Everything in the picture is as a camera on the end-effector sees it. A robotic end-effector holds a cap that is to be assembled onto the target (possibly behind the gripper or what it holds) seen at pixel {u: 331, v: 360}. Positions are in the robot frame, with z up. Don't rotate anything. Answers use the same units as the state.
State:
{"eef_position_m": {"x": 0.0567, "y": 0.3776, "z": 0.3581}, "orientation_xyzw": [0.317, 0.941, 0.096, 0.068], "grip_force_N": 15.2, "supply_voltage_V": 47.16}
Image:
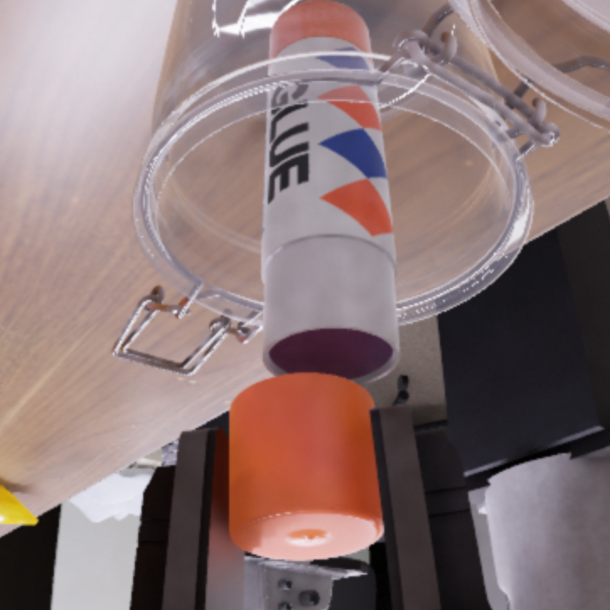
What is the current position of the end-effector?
{"x": 0.0567, "y": 0.3776, "z": 0.3581}

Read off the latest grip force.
15.2 N

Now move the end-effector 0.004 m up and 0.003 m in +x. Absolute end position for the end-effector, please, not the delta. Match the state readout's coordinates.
{"x": 0.0597, "y": 0.3776, "z": 0.3621}
